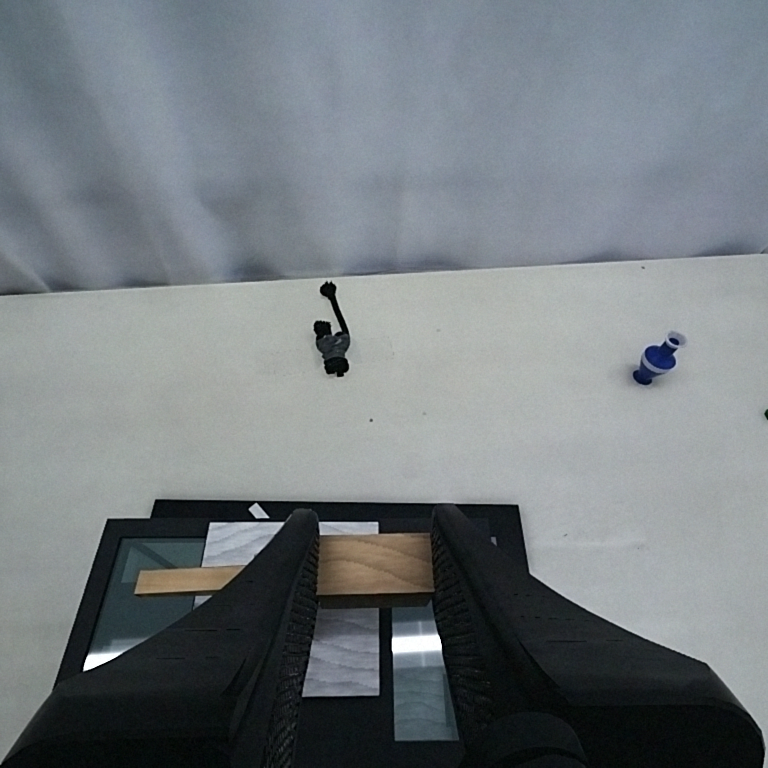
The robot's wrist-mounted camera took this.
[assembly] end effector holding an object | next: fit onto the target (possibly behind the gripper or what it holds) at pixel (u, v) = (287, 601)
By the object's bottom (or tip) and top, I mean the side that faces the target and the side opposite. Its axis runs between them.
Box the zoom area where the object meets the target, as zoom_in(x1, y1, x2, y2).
zoom_in(90, 298, 560, 768)
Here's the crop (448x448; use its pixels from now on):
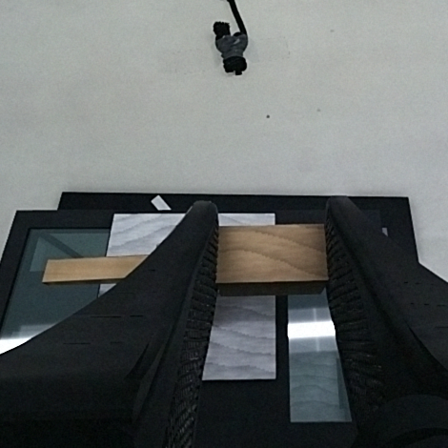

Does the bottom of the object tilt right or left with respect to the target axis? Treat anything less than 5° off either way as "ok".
ok

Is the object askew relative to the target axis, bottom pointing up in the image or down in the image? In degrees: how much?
Down, 2°
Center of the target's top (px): (187, 289)
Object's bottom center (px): (186, 270)
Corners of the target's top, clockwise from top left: (113, 212), (275, 212), (276, 380), (79, 383)
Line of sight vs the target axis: 12°

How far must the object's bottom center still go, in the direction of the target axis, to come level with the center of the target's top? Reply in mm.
Unclear from nearly end-on: roughly 22 to 40 mm. A side view would help.
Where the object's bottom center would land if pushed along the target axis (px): (198, 289)
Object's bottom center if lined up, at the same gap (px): (173, 270)
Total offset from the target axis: 3.8 mm
